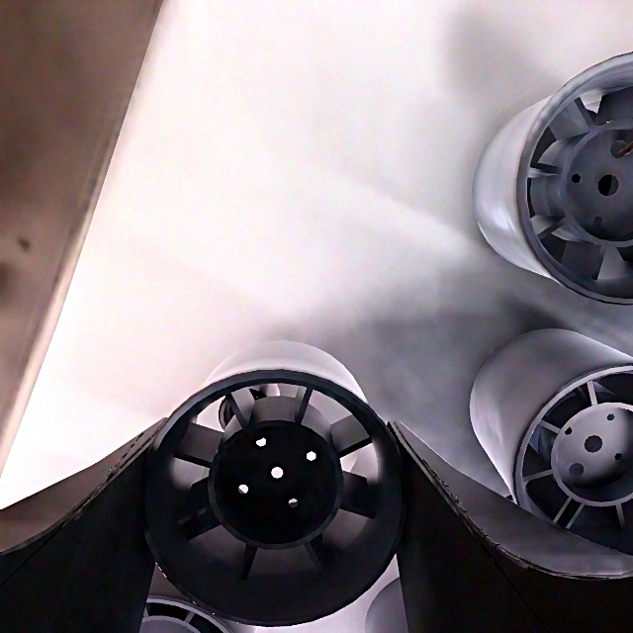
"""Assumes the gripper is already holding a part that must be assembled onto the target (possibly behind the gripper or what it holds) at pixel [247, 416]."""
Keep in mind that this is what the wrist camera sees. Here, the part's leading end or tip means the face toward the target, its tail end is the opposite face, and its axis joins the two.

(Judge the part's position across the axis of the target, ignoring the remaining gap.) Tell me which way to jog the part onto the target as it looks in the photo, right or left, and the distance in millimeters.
Left, 10.7 millimeters
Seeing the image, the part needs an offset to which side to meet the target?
The left
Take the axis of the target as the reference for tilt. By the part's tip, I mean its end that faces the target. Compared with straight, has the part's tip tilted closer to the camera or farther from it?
Farther from the camera.
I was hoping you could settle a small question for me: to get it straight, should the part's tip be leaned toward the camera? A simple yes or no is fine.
Yes
